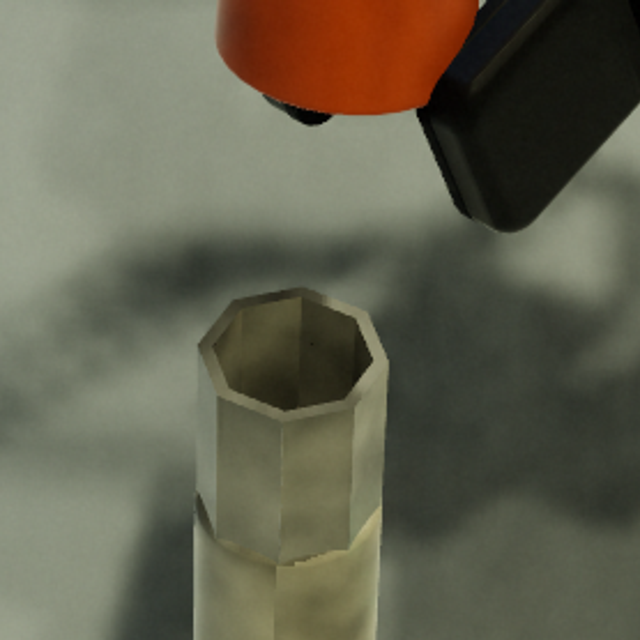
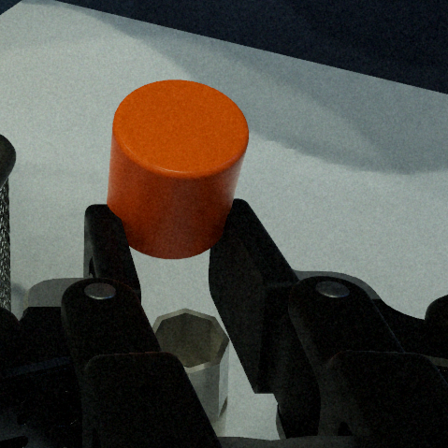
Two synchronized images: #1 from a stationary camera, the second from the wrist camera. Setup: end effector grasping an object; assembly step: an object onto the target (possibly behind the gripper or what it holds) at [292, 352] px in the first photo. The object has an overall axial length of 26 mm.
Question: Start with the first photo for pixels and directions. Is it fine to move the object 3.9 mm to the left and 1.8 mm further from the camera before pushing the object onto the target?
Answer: Not yet. Swing the object's tail end 3 degrees to the left and 12 degrees nearer to the camera, pivoting on its bottom. Then make that move, and guide it straight on.

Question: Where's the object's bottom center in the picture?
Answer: (342, 53)

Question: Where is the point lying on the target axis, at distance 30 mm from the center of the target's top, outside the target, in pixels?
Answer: (298, 134)

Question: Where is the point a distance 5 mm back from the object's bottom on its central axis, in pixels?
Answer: (347, 6)

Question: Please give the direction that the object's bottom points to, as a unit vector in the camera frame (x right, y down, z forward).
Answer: [-0.11, 0.81, 0.58]

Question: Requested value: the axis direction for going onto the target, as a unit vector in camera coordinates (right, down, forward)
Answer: [-0.05, 0.67, 0.74]

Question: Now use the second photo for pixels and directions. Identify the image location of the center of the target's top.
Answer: (187, 339)

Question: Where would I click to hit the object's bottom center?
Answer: (166, 212)

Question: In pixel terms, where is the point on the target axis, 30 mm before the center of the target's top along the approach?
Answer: (185, 248)

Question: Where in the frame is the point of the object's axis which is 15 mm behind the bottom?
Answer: (173, 164)

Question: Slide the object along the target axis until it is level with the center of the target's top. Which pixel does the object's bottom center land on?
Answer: (171, 345)

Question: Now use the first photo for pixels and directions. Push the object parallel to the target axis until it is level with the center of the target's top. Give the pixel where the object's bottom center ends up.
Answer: (330, 366)

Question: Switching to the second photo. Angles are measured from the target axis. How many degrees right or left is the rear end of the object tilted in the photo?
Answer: 7° right.
